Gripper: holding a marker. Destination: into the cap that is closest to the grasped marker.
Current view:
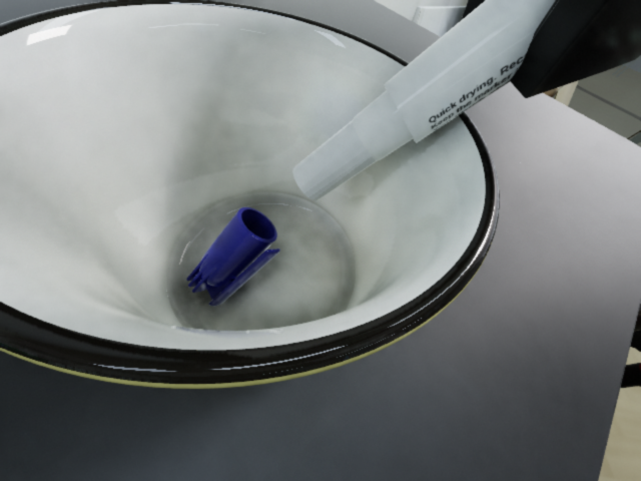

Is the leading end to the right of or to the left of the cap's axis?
Right

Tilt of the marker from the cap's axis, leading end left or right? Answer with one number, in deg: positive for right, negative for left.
-10

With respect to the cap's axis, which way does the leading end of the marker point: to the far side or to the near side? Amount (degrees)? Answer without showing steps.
8° to the far side

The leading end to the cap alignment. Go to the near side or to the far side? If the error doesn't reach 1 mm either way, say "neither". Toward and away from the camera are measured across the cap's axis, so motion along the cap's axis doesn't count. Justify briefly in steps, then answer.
Leading end at [306, 183], cap at [258, 224]
Gap along the axis ≈ 22.7 mm
Pushed straight in, it lands at [262, 231]
Its miss has a component of 2.9 px to the near side
Scale that way ≈ 1.56 px/mm
Offset = 2.9 / 1.56 = 1.9 mm
=> Far side

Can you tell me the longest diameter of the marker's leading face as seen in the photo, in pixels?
40

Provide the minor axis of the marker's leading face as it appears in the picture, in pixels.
16

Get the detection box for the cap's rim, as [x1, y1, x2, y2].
[241, 209, 274, 239]

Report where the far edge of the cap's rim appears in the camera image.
[265, 217]

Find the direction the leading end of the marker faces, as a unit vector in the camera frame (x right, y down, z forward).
[-0.77, 0.43, 0.48]

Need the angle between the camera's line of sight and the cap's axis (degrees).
59

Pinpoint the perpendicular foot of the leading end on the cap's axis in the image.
[301, 176]

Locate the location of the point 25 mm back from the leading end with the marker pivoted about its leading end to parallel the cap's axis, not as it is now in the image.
[371, 114]
